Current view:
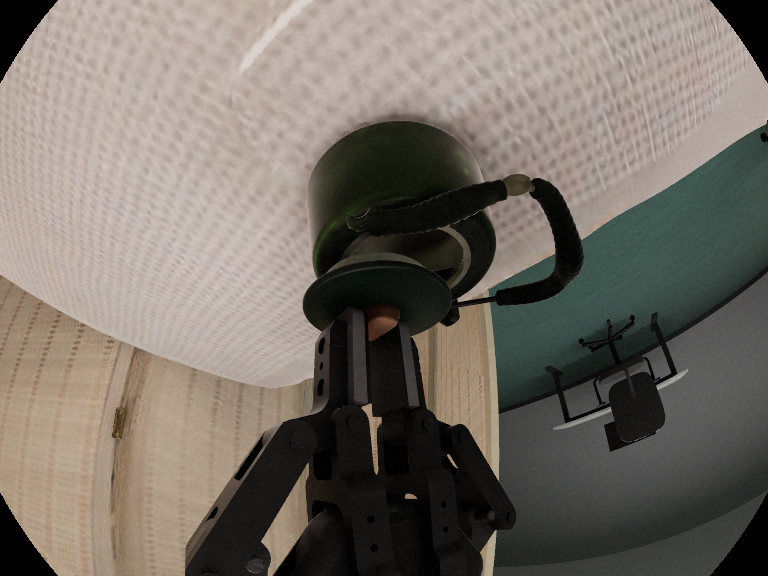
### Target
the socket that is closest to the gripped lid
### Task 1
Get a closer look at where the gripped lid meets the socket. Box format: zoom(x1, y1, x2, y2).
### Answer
zoom(190, 50, 550, 410)
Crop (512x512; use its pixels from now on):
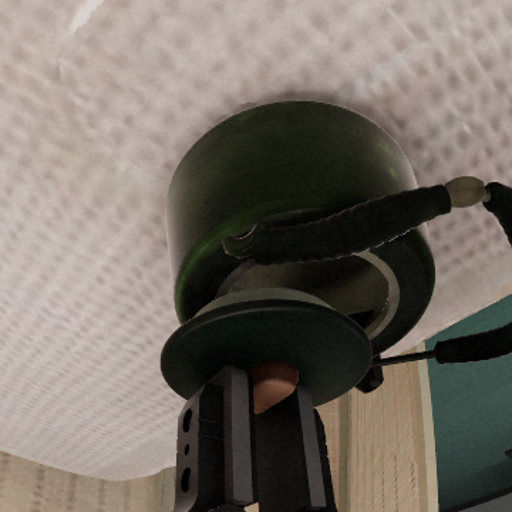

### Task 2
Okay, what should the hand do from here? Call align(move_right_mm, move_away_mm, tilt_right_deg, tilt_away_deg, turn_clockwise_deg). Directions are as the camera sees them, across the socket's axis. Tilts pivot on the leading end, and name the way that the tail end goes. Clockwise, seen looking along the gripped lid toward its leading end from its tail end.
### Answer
align(14.3, 0.3, 0, -2, 0)
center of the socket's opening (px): [308, 312]
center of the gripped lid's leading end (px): [264, 335]
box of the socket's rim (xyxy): [223, 250, 391, 359]
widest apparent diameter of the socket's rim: 170 px
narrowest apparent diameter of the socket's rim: 107 px
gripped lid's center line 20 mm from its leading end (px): [268, 394]
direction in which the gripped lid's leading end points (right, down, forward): [-0.06, -0.83, 0.56]
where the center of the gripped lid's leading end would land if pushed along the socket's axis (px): [263, 316]
